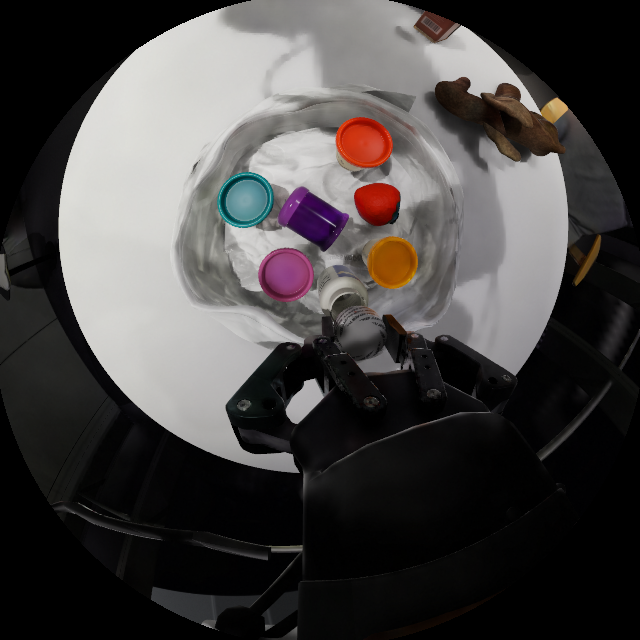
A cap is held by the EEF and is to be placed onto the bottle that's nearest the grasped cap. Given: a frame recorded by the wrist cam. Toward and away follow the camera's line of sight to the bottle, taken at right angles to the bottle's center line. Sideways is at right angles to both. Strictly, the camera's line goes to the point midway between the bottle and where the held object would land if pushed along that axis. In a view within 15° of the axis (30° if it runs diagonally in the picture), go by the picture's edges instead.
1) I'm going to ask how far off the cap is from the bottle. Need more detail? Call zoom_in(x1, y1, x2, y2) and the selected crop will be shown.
zoom_in(300, 260, 400, 360)
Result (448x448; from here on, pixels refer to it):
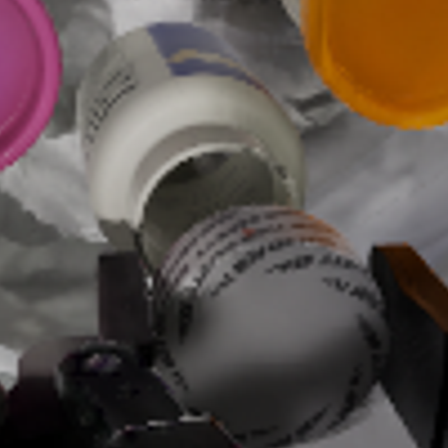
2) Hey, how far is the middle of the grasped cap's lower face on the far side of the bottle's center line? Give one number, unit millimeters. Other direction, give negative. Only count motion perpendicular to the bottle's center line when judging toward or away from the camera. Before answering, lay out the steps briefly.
Leading end at [254, 301], bottle at [219, 226]
Gap along the axis ≈ 19.3 mm
Pushed straight on, it lands at [233, 254]
Its miss has a component of 31.5 px further from the camera
Scale that way ≈ 4.72 px/mm
Offset = 31.5 / 4.72 = 6.7 mm
Answer: 6.7
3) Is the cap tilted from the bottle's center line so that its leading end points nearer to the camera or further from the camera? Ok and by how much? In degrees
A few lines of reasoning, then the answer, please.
If it were straight, the cap would be seen about 30° from end-on
It's seen about 31° from end-on
Its rear end leans 31 - 30 = 1° further from the camera, so its leading end points nearer to the camera
Answer: nearer, 1 deg
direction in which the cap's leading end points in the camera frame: [-0.03, -0.45, 0.89]
